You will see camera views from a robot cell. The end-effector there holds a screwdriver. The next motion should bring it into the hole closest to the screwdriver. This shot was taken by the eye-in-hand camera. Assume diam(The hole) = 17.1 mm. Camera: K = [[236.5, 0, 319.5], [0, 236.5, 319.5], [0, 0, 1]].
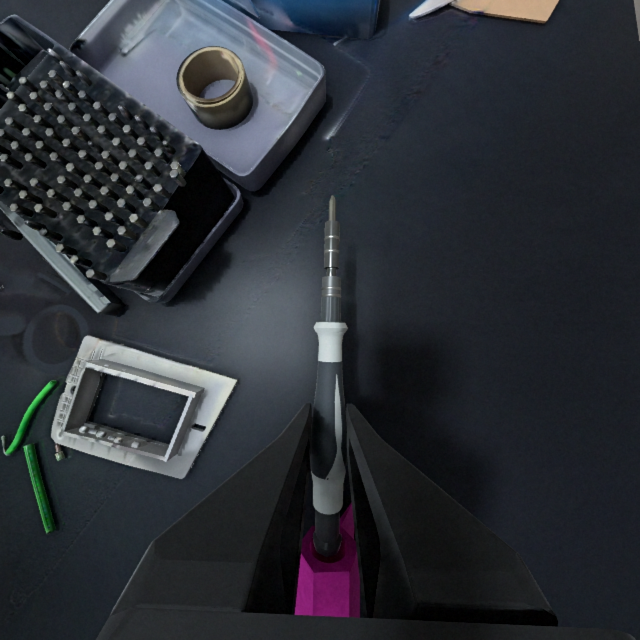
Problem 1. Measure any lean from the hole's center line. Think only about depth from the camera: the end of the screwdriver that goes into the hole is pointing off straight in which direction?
Away from the camera
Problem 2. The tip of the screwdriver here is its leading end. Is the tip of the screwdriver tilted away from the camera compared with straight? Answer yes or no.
yes
